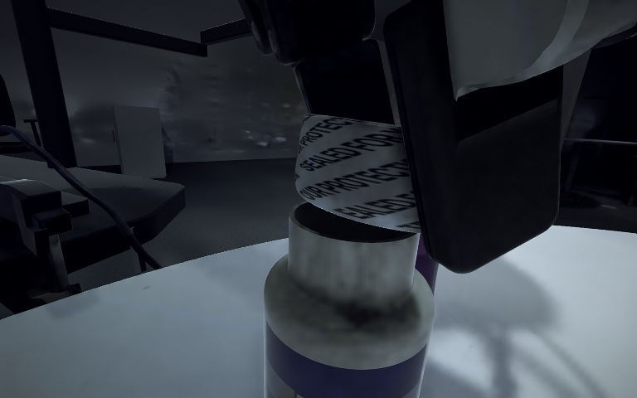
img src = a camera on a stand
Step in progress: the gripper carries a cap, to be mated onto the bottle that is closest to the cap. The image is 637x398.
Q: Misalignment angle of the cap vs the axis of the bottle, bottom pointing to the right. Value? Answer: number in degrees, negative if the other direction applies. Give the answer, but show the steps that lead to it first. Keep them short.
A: Bottom at (379, 200)
10 mm back along its center line: (389, 156)
If it were straight, that would be at (384, 156)
The difference has a component of 4.6 px to the right
At about 4.7 px/mm, that's 4.6 / 4.7 = 1.0 mm
Its tail end leans asin(1.0 / 10) = 6° that way, so its bottom points to the left
So: -6
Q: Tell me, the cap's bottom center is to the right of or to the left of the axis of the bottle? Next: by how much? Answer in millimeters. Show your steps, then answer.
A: Bottom at (379, 200), bottle at (353, 214)
Gap along the axis ≈ 6.5 mm
Pushed straight on, it lands at (376, 226)
Its miss has a component of 24.1 px to the right
Scale that way ≈ 4.1 px/mm
Offset = 24.1 / 4.1 = 5.9 mm
So: 5.9 mm right
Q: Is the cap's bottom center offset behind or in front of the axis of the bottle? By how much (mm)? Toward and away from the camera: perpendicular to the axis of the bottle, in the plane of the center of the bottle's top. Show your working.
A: Bottom at (379, 200), bottle at (353, 214)
Gap along the axis ≈ 6.5 mm
Pushed straight on, it lands at (376, 226)
Its miss has a component of 9.2 px toward the viewer
Scale that way ≈ 1.38 px/mm
Offset = 9.2 / 1.38 = 6.7 mm
So: 6.7 mm in front
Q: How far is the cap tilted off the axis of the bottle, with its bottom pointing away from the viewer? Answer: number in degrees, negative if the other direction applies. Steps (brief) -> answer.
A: Bottom at (379, 200)
10 mm back along its center line: (389, 156)
If it were straight, that would be at (384, 156)
The difference has a component of 0.2 px away from the viewer
At about 0.6 px/mm, that's 0.2 / 0.6 = 0.3 mm
Its tail end leans asin(0.3 / 10) = 2° that way, so its bottom points toward the viewer
So: -2
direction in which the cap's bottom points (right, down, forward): [-0.15, 0.95, 0.26]
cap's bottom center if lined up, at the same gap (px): (355, 191)
